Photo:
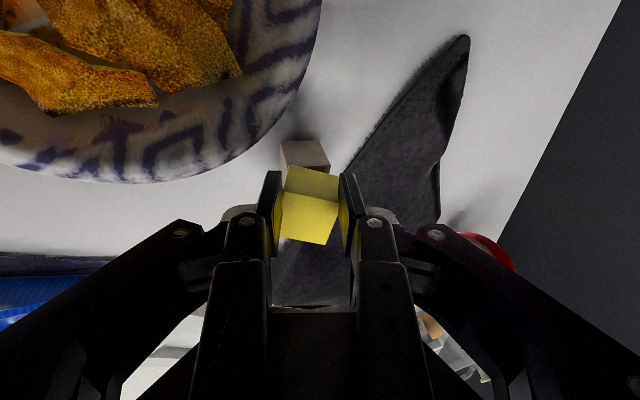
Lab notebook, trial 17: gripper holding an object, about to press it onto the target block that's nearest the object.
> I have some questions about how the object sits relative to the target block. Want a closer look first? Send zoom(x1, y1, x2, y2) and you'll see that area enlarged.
zoom(220, 120, 340, 240)
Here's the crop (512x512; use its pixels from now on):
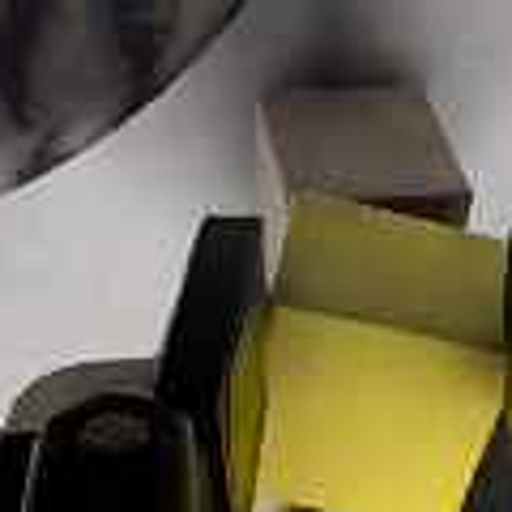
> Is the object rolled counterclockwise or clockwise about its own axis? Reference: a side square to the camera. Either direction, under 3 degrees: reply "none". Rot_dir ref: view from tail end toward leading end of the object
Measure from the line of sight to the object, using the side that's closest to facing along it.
clockwise
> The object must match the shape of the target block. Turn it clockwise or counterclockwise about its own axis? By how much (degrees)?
counterclockwise, 9.0 degrees
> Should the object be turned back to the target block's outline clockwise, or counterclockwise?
counterclockwise
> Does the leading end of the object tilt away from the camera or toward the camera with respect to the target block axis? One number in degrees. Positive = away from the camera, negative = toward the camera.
+14.7
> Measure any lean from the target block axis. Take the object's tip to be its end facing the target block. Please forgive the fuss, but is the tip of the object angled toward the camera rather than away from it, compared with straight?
No
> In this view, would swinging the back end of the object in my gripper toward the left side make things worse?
Yes
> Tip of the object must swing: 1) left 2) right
1
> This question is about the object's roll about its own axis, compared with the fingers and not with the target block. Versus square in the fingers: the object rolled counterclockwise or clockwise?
clockwise
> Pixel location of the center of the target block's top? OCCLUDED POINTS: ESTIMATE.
(375, 259)
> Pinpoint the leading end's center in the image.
(375, 302)
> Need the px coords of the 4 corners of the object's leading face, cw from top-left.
(293, 185), (509, 238), (447, 405), (249, 363)
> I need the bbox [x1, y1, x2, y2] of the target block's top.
[277, 192, 477, 324]
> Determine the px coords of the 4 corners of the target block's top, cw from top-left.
(287, 202), (477, 192), (451, 309), (277, 324)
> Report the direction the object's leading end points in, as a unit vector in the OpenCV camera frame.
[-0.04, -0.55, 0.83]
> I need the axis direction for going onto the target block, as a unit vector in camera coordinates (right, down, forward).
[-0.29, -0.67, 0.68]
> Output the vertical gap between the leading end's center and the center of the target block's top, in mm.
7 mm
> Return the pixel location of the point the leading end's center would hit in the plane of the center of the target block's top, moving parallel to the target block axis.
(362, 270)
